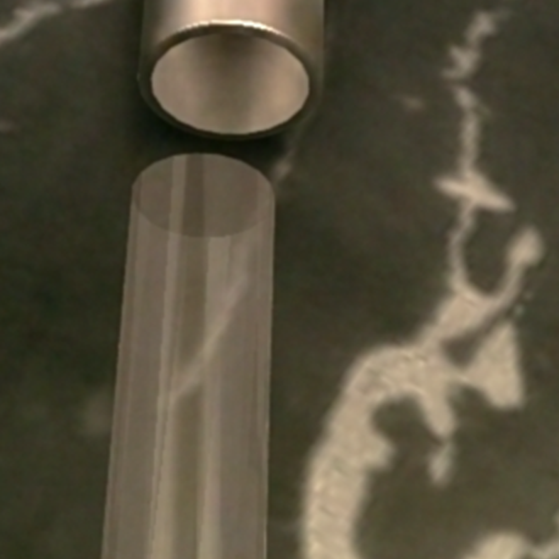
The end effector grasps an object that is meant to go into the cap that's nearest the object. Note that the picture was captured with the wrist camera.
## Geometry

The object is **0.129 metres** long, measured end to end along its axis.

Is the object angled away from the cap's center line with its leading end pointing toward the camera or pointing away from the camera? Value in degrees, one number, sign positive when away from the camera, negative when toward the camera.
1
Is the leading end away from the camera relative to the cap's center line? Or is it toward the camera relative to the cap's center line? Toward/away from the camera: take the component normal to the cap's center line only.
away
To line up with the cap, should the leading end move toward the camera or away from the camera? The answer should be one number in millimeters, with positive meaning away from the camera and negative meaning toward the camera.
-1.9
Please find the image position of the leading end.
(203, 196)
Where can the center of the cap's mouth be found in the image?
(230, 85)
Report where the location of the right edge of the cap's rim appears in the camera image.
(309, 89)
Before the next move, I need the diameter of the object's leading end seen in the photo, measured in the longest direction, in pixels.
142 px
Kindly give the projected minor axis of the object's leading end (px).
84 px
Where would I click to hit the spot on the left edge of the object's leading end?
(131, 192)
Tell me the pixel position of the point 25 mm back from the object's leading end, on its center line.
(184, 506)
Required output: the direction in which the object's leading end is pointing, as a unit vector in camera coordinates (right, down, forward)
[0.04, -0.84, 0.54]
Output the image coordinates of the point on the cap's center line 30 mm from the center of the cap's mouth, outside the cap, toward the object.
(212, 441)
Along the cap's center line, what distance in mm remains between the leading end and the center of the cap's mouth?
9.0 mm
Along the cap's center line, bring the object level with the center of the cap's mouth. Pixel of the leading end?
(208, 100)
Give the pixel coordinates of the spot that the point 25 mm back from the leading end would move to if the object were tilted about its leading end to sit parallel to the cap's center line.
(185, 509)
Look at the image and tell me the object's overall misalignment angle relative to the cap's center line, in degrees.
1°
